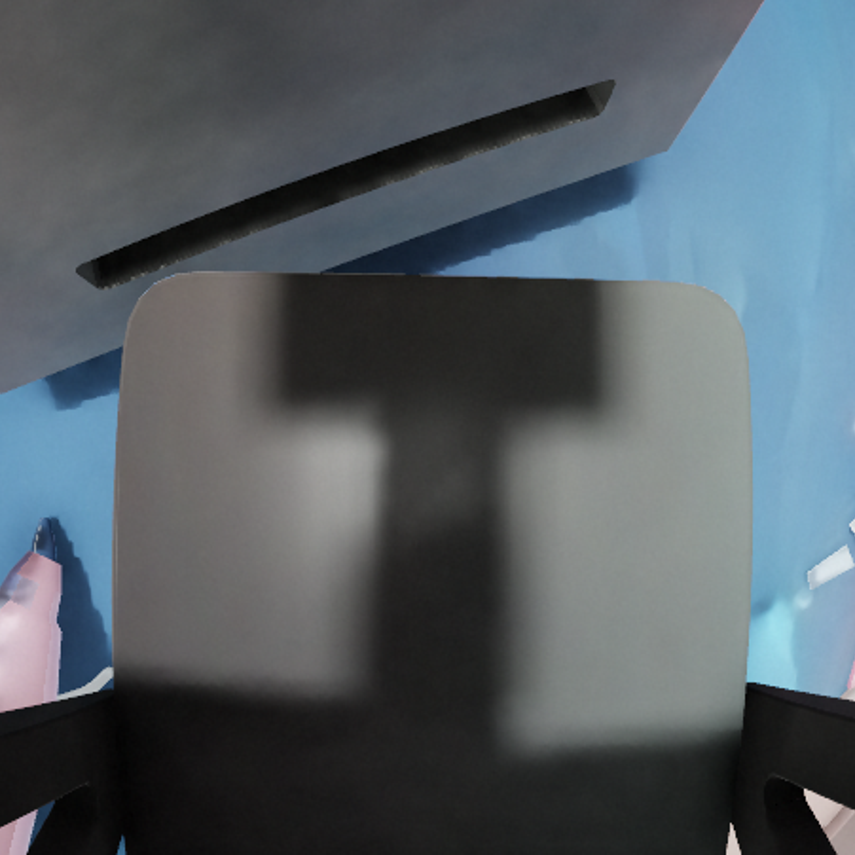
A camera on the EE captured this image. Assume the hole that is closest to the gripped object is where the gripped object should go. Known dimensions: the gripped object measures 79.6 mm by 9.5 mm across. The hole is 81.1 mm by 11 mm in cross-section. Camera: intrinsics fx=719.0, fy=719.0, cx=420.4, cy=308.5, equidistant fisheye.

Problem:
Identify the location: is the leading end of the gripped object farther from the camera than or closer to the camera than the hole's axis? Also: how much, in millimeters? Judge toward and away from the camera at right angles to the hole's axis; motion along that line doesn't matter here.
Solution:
2.9 mm closer
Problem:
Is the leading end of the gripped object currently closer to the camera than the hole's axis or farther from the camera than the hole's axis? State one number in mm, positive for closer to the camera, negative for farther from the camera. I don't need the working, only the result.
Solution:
2.9
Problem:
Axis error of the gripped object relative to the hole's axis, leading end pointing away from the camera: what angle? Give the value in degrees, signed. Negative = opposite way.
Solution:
0
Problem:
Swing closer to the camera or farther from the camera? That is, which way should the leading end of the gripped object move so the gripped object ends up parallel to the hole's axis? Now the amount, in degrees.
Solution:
0°
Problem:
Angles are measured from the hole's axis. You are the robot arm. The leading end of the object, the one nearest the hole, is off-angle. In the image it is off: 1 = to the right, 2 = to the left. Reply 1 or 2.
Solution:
1
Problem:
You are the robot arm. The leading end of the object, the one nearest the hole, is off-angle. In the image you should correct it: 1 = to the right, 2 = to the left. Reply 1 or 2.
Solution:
2
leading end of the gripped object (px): [439, 281]
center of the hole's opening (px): [353, 179]
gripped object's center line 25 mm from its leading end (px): [435, 481]
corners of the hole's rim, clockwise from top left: [70, 268], [618, 76], [601, 115], [102, 292]
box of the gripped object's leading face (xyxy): [154, 267, 721, 296]
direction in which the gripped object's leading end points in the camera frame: [0.02, -0.97, 0.22]
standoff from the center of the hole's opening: 19.1 mm
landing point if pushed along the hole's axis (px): [387, 156]
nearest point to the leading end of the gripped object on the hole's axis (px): [401, 303]
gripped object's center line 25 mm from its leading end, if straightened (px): [514, 466]
